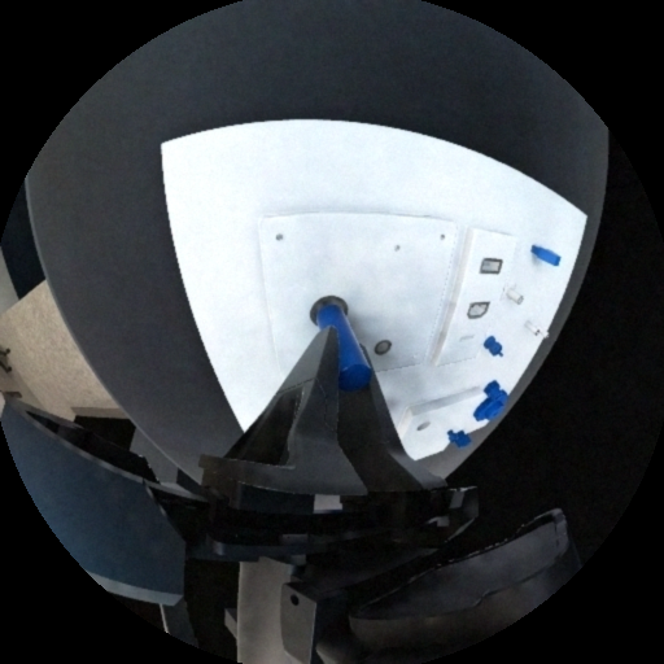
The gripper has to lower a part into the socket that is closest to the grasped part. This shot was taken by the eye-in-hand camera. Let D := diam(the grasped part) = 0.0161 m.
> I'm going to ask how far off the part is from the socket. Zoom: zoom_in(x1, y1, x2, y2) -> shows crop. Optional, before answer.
zoom_in(260, 280, 390, 410)
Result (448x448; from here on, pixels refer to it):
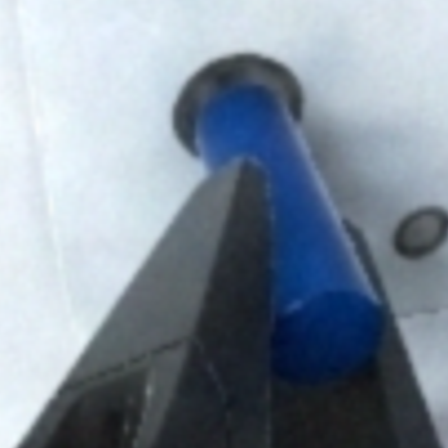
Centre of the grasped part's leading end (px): (241, 125)
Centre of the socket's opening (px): (238, 113)
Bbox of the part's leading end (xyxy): [193, 82, 287, 165]
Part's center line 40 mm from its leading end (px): (302, 290)
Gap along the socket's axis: 0.7 mm
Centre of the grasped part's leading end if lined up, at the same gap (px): (239, 115)
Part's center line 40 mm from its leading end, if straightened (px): (303, 291)
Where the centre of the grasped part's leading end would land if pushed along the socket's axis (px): (240, 122)
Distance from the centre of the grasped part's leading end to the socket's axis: 1.9 mm
